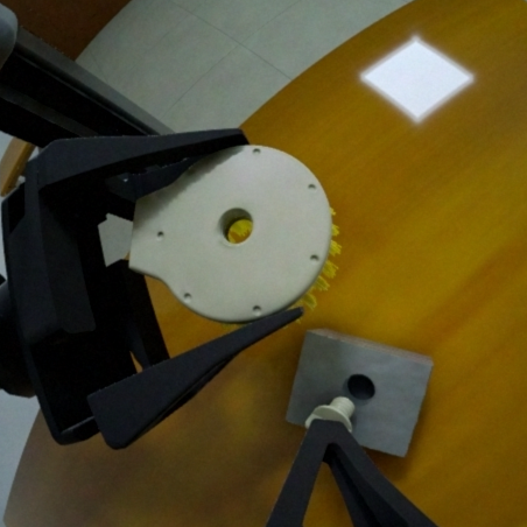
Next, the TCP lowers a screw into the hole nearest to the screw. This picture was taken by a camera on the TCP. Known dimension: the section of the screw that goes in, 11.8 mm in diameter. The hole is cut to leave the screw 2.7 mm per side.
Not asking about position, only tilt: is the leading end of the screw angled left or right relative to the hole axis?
right
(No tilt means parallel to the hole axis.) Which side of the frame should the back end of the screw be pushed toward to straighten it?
Right
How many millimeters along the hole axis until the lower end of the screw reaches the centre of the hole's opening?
6.5 mm
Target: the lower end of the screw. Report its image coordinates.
(344, 405)
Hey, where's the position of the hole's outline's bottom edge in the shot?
(358, 406)
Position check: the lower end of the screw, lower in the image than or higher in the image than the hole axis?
lower
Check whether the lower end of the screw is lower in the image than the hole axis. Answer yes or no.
yes
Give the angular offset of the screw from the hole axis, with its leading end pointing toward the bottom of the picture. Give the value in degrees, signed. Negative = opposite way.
-22.0
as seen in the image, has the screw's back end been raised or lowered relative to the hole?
it's been lowered.
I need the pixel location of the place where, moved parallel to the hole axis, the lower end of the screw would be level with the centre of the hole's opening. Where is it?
(347, 402)
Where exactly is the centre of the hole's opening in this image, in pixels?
(358, 390)
